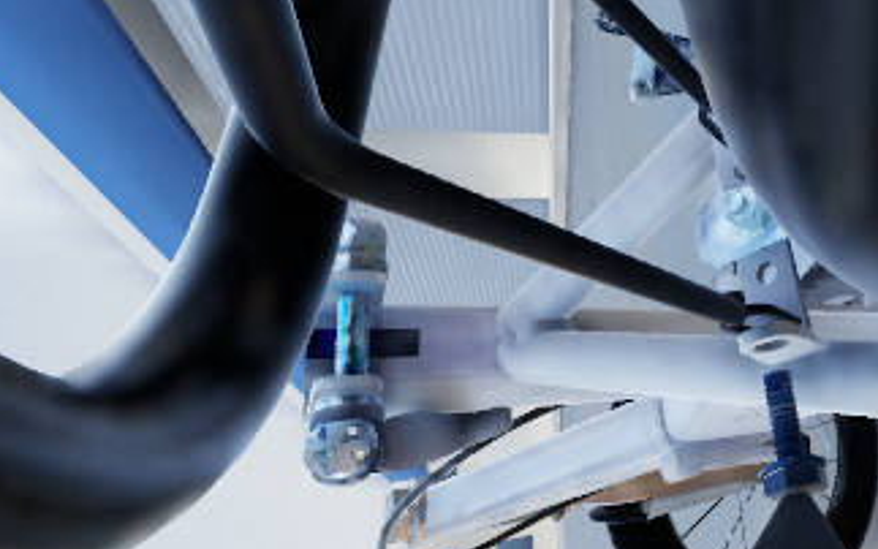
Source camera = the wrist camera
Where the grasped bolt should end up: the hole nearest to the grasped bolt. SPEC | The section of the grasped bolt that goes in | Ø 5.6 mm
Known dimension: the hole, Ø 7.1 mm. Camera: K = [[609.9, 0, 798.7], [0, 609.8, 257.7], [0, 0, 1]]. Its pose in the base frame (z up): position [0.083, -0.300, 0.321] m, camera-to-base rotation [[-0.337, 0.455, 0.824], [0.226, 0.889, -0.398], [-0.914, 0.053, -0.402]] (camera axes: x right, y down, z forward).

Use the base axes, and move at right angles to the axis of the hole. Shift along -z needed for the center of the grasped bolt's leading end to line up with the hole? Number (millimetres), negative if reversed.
0.4

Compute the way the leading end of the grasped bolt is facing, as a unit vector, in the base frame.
[0.13, -0.99, -0.08]

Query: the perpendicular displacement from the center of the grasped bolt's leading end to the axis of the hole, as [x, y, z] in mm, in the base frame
[0.3, 0.0, -0.4]

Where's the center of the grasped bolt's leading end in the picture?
x=776, y=376

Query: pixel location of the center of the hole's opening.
x=771, y=345

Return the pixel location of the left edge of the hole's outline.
x=753, y=349

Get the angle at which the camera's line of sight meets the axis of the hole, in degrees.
74 degrees

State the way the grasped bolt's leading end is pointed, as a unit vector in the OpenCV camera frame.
[-0.19, -0.83, 0.53]

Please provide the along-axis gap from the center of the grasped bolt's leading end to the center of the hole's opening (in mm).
6.3 mm

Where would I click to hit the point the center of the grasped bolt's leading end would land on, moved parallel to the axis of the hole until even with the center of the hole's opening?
x=770, y=345
